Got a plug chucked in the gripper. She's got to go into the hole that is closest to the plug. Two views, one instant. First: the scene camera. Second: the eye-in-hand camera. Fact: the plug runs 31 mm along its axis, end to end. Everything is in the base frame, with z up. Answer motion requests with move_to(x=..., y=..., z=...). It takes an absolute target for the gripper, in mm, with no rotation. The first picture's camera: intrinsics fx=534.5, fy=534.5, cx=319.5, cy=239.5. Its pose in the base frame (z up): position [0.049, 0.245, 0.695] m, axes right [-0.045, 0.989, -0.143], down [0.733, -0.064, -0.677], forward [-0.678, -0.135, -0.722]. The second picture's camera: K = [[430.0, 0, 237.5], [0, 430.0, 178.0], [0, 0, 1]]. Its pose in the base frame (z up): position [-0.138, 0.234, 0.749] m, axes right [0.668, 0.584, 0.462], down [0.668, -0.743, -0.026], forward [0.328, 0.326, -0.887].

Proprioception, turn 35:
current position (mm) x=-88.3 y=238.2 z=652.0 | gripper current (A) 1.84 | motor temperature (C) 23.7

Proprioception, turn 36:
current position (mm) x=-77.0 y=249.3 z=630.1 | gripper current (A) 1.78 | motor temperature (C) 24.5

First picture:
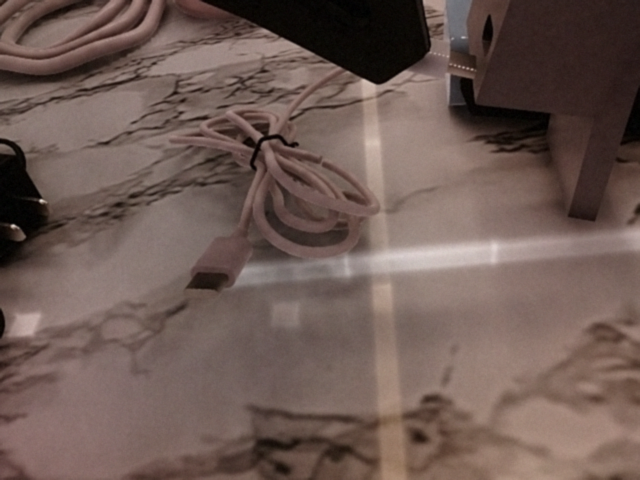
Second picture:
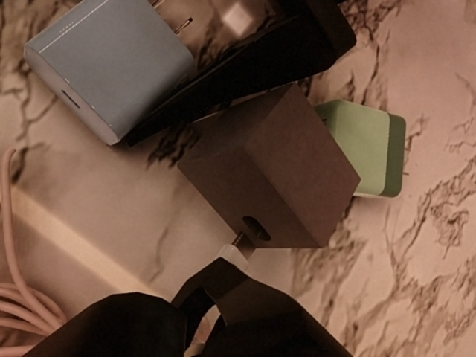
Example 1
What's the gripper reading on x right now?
-77.0
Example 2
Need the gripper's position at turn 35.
x=-88.3 y=238.2 z=652.0
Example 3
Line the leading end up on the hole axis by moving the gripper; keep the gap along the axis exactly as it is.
move_to(x=-80.2, y=250.9, z=636.8)
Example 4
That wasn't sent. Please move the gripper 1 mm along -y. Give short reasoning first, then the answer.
Now at x=-77.0 y=249.3 z=630.1
Move by x=0.0 y=-1.0 z=0.0
x: -77.0 + 0.0 = -77.0
y: 249.3 - 1.0 = 248.3
z: 630.1 + 0.0 = 630.1
Final answer: move_to(x=-77.0, y=248.3, z=630.1)
